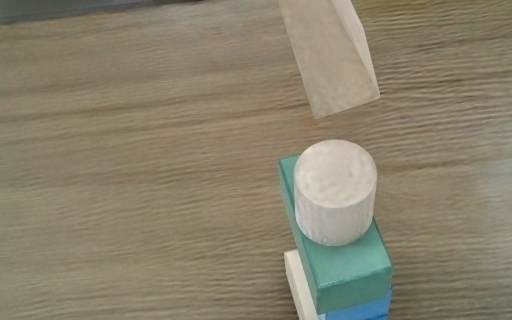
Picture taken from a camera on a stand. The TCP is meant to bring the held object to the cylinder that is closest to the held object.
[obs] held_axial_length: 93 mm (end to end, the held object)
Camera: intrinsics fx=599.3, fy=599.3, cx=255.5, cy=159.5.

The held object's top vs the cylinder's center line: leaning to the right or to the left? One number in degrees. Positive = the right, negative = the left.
-15
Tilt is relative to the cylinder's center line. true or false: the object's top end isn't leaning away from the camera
true
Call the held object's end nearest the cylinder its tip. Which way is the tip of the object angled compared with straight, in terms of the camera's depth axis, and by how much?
Away from the camera, 6°
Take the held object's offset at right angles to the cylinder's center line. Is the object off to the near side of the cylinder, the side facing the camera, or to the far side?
far
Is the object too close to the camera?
No.
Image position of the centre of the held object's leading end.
(338, 75)
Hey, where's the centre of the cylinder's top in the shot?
(335, 171)
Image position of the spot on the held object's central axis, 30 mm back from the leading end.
(311, 12)
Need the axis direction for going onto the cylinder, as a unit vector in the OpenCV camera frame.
[0.09, 0.55, 0.83]
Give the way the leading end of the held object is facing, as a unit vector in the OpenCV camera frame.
[0.35, 0.45, 0.82]
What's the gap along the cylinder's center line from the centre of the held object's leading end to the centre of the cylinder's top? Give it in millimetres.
40.3 mm
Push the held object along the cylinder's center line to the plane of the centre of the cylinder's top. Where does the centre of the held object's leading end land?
(335, 149)
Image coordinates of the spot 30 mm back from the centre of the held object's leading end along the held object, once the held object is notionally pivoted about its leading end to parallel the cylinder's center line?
(341, 0)
